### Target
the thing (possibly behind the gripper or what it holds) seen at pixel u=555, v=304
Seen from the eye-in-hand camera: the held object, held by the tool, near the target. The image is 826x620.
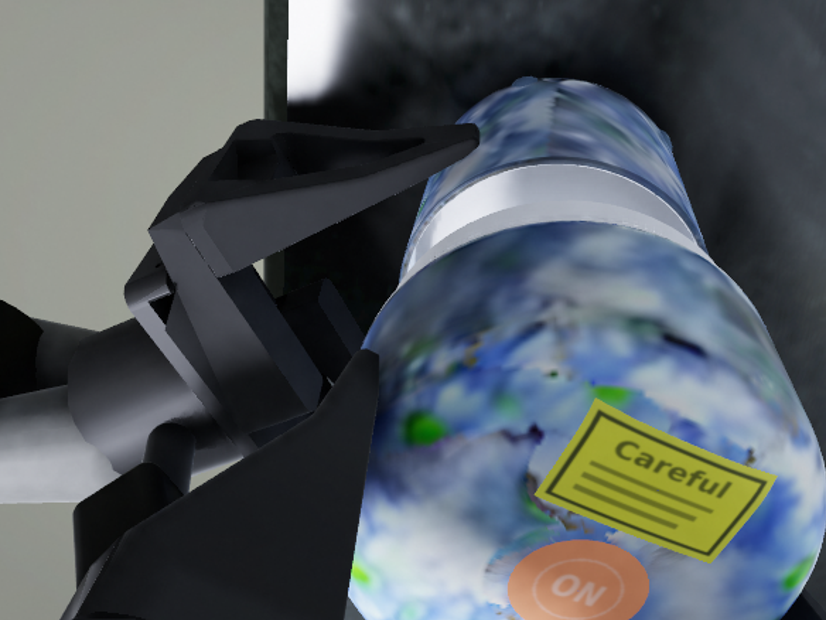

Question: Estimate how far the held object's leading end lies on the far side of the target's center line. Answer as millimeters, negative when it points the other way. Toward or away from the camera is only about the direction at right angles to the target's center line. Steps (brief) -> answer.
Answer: Leading end at (561, 366), target at (555, 304)
Gap along the axis ≈ 46.2 mm
Pushed straight in, it lands at (558, 262)
Its miss has a component of 42.5 px towards the camera
Scale that way ≈ 3.08 px/mm
Offset = 42.5 / 3.08 = 13.8 mm
Answer: -13.8

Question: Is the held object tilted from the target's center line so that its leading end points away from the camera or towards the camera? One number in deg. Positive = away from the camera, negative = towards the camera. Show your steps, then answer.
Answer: If it were straight, the held object would be seen about 37° from end-on
It's seen about 36° from end-on
Its rear end leans 37 - 36 = 1° towards the camera, so its leading end points away from the camera
Answer: 1

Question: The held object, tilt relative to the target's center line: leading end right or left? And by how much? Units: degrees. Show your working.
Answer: Leading end at (561, 366)
50 mm back along its center line: (574, 536)
If it were straight, that would be at (565, 541)
The difference has a component of 8.9 px right
At about 5.76 px/mm, that's 8.9 / 5.76 = 1.5 mm
Its rear end leans asin(1.5 / 50) = 2° that way, so its leading end points left
Answer: 2 degrees left

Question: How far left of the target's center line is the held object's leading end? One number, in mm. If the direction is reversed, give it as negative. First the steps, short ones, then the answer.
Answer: Leading end at (561, 366), target at (555, 304)
Gap along the axis ≈ 46.2 mm
Pushed straight in, it lands at (558, 262)
Its miss has a component of 4.5 px right
Scale that way ≈ 3.63 px/mm
Offset = 4.5 / 3.63 = 1.2 mm
Answer: -1.2
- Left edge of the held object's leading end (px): (380, 372)
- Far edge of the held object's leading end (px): (563, 498)
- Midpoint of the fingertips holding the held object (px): (567, 480)
